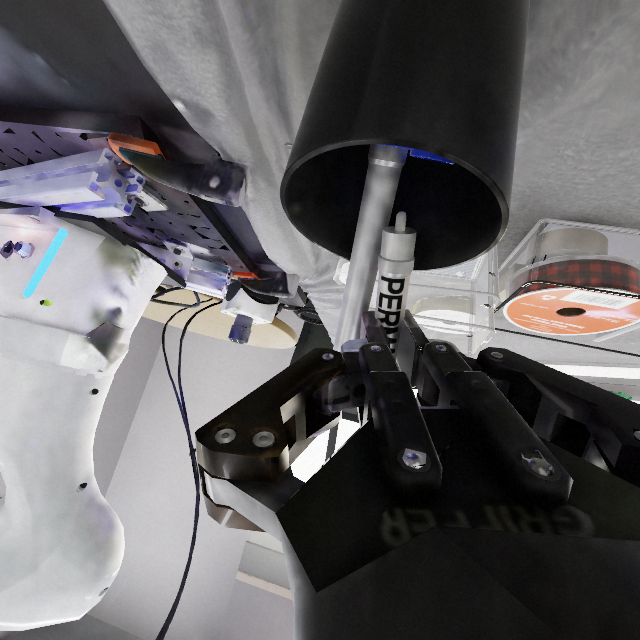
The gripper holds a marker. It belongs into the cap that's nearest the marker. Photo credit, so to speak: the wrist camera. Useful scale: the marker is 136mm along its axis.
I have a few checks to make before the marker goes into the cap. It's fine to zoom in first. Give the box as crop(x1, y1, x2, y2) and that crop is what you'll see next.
crop(290, 120, 520, 350)
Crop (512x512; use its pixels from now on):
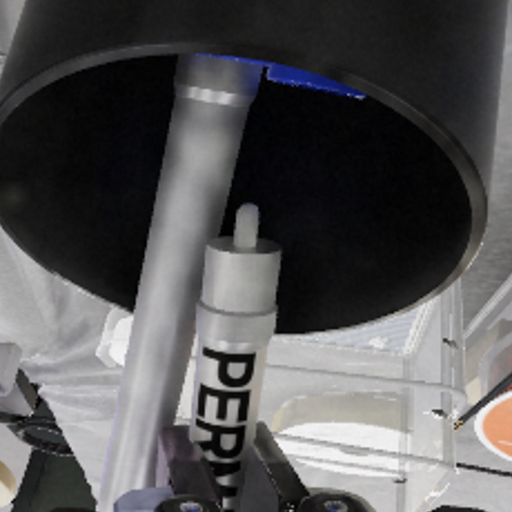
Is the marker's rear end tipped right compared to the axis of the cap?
yes
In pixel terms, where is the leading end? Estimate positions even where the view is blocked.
(249, 203)
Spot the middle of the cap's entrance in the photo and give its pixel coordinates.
(314, 88)
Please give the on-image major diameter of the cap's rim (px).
86 px
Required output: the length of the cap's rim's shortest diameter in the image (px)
3 px
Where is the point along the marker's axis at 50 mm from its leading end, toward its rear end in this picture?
(220, 446)
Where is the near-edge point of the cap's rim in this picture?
(316, 87)
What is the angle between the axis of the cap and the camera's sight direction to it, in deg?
88 degrees
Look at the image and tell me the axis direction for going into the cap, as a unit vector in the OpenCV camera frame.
[0.18, -0.88, -0.44]
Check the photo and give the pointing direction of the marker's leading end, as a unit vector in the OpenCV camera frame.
[0.01, -0.88, -0.48]
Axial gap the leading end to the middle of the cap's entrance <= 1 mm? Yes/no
no
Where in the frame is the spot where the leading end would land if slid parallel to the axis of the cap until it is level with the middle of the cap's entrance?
(284, 80)
